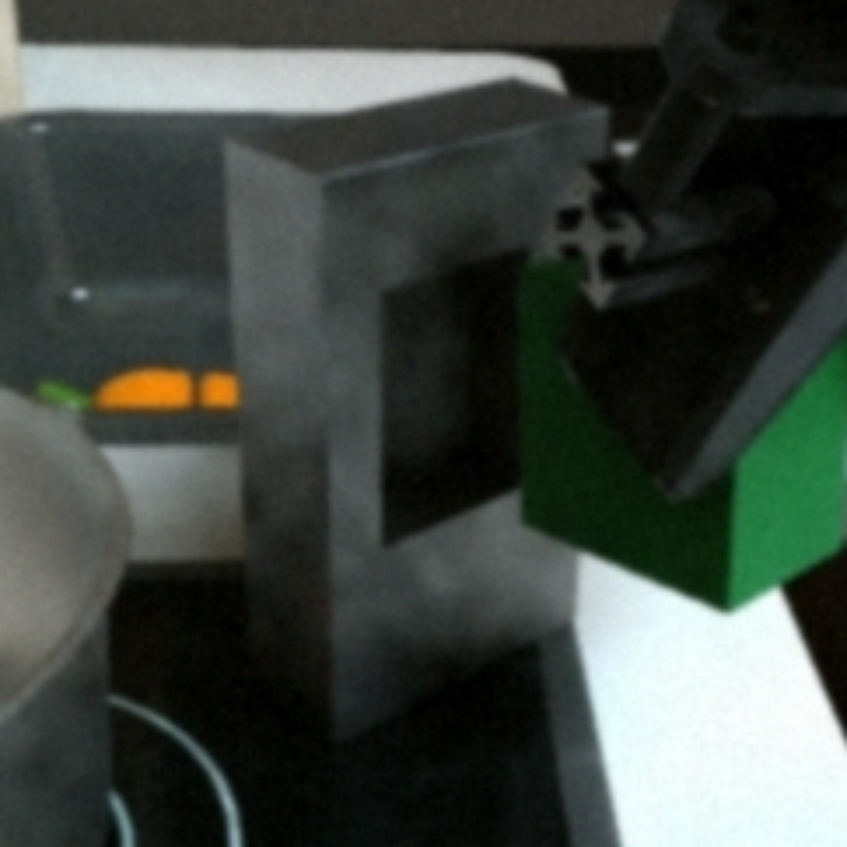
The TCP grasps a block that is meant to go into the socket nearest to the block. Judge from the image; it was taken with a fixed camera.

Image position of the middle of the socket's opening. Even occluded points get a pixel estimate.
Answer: [455, 397]
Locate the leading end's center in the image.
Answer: [580, 376]
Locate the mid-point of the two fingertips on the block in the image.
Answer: [714, 417]
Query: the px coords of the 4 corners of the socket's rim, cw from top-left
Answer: [380, 290], [530, 245], [519, 488], [381, 549]
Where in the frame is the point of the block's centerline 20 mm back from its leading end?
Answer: [688, 413]
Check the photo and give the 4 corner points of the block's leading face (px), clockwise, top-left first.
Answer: [516, 267], [641, 228], [636, 472], [519, 525]
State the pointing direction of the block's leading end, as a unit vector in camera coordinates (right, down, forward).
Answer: [-0.71, -0.27, 0.65]
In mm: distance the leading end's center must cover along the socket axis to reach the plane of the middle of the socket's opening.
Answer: 19.6 mm
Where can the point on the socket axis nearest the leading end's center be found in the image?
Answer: [546, 443]
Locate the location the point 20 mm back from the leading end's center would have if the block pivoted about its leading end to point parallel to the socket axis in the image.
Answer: [686, 425]
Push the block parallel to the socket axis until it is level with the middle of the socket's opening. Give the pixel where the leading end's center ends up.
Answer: [488, 334]
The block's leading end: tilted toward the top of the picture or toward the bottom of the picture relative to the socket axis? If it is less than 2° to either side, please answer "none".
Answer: down
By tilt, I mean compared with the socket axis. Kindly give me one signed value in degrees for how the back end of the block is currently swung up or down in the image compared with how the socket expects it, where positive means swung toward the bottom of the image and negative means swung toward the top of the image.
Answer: -5°
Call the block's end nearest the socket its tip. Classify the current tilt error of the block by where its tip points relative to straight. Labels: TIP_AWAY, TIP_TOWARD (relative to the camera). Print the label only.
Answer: TIP_AWAY
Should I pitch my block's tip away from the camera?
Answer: No.
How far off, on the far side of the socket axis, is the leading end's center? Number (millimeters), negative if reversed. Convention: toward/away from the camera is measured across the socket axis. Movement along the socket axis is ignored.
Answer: 0.4
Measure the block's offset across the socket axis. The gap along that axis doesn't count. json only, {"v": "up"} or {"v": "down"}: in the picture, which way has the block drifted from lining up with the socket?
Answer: {"v": "up"}
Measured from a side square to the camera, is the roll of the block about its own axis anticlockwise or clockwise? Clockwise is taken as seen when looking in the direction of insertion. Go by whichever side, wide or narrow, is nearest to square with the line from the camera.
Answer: anticlockwise
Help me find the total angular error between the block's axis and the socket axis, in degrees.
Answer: 5
